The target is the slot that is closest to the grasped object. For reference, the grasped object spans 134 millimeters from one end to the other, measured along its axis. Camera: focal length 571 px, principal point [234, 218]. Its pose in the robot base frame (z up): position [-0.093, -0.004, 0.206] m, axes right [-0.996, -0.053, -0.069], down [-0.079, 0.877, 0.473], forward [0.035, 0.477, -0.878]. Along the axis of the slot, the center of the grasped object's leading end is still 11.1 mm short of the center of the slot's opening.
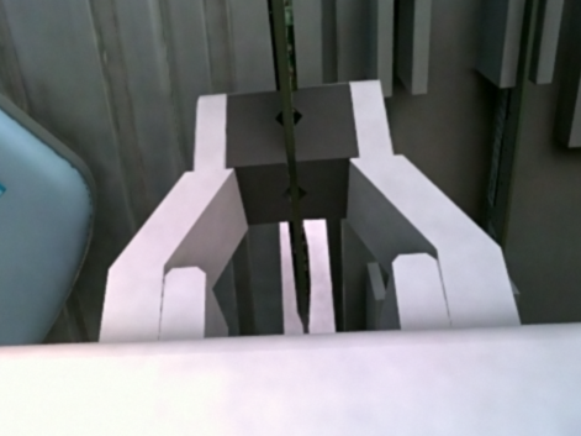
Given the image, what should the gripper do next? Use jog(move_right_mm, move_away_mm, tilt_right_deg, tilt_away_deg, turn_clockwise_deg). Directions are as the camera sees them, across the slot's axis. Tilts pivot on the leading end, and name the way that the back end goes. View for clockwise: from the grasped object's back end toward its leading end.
jog(-0.1, 12.4, 0, -5, 0)
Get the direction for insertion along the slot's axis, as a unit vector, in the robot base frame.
[-0.14, 0.84, -0.53]
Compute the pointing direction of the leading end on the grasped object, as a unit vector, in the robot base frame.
[-0.15, 0.88, -0.45]
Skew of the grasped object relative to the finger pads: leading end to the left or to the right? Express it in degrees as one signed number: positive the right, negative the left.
0
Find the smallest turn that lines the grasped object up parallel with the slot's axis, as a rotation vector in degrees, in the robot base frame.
[-5, -1, 0]
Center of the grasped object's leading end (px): [304, 294]
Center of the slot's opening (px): [302, 269]
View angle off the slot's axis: 24 degrees
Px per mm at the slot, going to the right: 3.3
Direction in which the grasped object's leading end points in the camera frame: [0.14, 0.57, 0.81]
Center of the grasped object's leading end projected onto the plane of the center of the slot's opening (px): [305, 308]
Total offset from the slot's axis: 12.4 mm
